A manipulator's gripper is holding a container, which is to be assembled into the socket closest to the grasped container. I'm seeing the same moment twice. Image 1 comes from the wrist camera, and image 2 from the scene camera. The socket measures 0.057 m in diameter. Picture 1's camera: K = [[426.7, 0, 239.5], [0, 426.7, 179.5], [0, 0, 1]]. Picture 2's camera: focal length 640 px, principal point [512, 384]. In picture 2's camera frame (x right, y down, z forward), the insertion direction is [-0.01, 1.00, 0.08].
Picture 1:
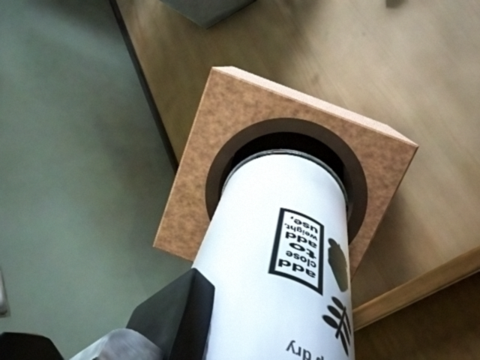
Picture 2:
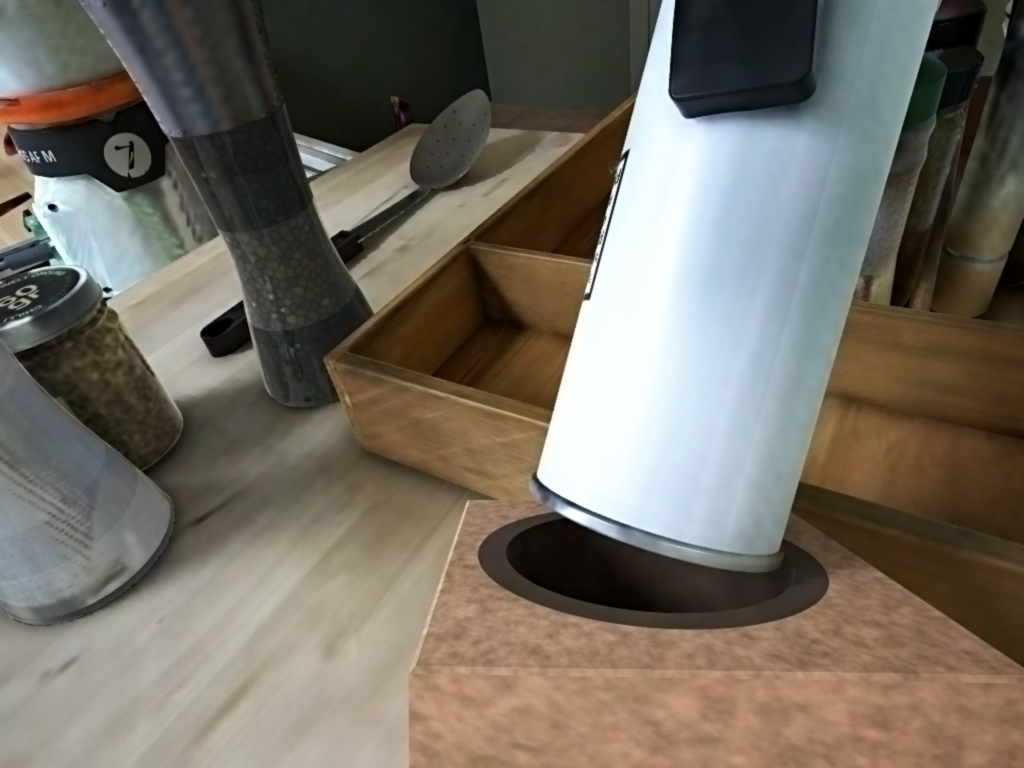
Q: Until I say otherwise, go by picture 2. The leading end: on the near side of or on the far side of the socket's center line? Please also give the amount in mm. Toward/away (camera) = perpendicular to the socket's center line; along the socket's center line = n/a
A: 0 mm
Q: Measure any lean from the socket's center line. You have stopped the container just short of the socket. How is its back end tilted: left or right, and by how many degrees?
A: Right, 13.7°
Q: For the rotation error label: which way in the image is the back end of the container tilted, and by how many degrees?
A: Right, 13.7°
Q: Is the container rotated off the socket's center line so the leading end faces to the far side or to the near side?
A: near side
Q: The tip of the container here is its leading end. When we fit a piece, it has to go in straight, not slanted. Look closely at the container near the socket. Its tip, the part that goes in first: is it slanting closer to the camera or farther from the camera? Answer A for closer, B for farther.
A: A
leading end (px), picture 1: [283, 206]
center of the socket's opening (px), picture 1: [284, 198]
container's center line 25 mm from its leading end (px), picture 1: [276, 243]
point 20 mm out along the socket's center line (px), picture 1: [283, 214]
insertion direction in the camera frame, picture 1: [0.12, -0.26, 0.96]
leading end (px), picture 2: [649, 519]
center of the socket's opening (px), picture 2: [644, 552]
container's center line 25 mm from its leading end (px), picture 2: [682, 401]
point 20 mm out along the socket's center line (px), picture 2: [646, 457]
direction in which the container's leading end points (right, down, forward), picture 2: [-0.25, 0.97, 0.06]
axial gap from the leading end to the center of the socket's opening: 7 mm
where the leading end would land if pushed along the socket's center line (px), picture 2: [648, 552]
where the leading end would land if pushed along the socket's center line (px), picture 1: [283, 200]
